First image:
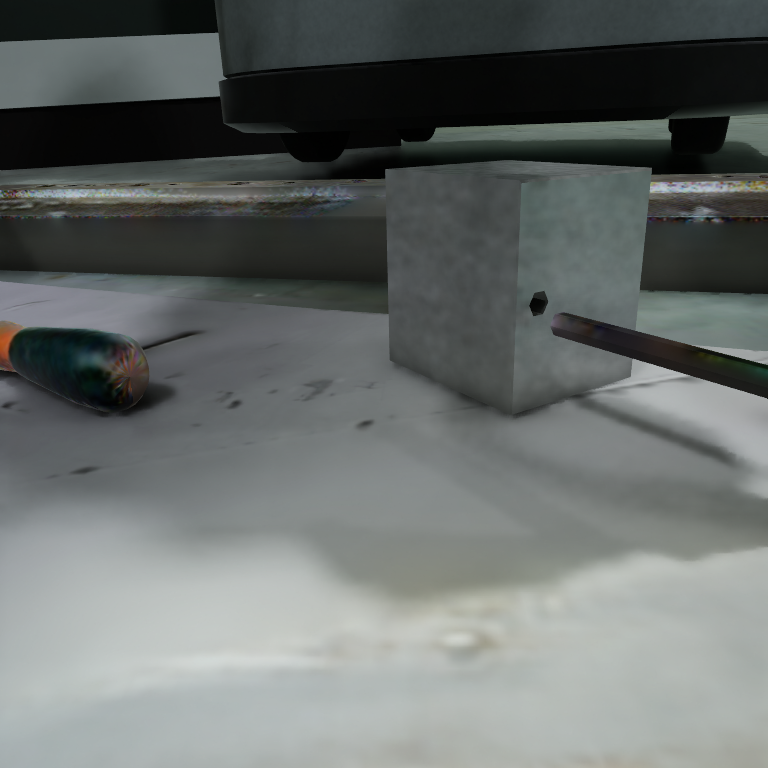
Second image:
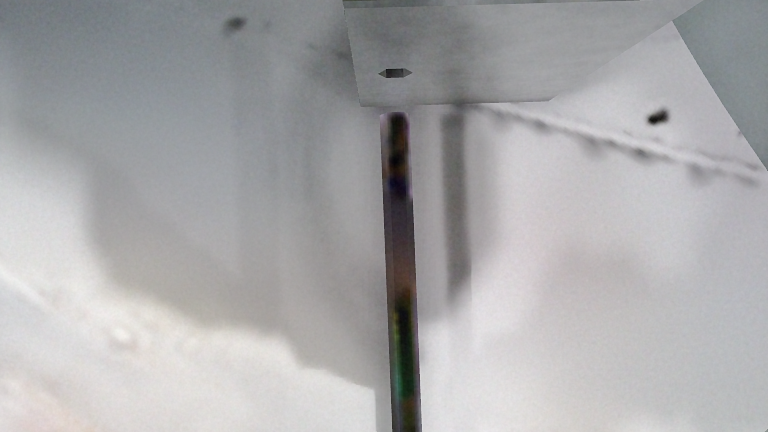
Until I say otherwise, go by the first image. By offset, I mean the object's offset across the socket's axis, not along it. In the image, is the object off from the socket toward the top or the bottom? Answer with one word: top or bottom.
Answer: bottom
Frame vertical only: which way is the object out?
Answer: Toward the bottom
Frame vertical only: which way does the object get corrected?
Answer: Toward the top
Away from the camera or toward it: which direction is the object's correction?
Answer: Toward the camera.
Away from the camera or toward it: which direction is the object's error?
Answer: Away from the camera.
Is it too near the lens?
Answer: No
